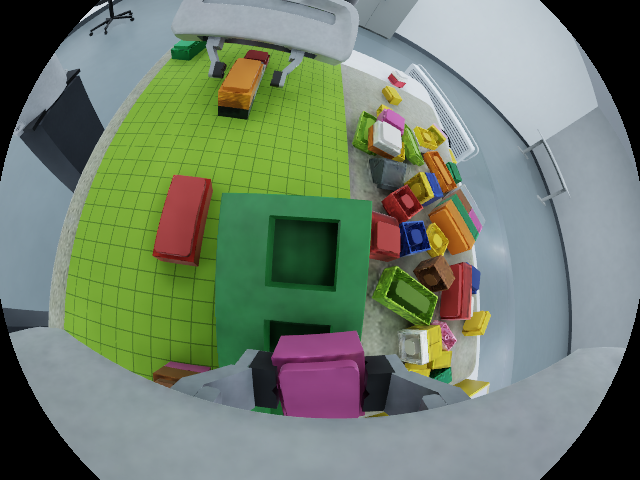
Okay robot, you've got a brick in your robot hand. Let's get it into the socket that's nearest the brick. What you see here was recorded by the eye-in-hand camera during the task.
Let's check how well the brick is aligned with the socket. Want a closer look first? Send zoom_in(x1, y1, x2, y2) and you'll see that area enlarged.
zoom_in(260, 270, 440, 450)
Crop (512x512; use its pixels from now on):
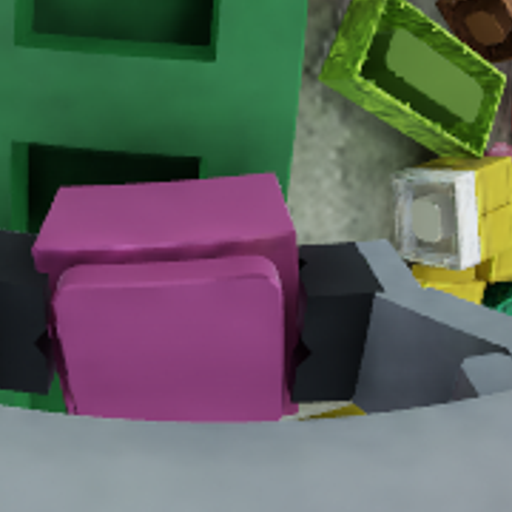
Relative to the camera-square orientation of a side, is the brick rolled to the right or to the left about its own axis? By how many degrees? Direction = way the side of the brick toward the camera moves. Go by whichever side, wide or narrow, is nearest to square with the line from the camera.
Left, 5.5°
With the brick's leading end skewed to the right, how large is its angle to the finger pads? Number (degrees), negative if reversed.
-0.1
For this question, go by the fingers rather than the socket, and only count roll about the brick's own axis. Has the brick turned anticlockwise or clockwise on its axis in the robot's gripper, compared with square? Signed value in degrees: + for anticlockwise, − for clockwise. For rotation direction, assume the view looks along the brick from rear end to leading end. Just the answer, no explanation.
7.2
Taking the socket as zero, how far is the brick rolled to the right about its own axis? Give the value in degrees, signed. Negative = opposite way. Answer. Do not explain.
-8.9
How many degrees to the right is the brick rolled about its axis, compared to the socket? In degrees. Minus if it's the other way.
-8.9
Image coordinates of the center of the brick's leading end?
[175, 271]
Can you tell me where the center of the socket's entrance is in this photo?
[103, 237]
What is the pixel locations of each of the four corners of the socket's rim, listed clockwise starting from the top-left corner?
[10, 140], [207, 157], [191, 319], [11, 302]
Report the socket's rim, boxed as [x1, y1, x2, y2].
[10, 140, 207, 319]
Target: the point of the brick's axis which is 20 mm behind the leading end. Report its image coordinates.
[173, 350]
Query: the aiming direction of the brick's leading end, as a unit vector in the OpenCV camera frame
[0.01, 0.00, 1.00]
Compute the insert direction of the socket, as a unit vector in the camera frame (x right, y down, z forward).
[0.00, 0.03, 1.00]
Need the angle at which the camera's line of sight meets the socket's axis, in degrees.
28.0°
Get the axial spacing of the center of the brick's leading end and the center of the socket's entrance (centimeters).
1.1 cm
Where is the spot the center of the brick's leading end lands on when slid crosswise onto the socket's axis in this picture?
[96, 268]
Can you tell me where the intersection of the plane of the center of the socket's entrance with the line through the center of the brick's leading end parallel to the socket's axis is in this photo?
[174, 239]
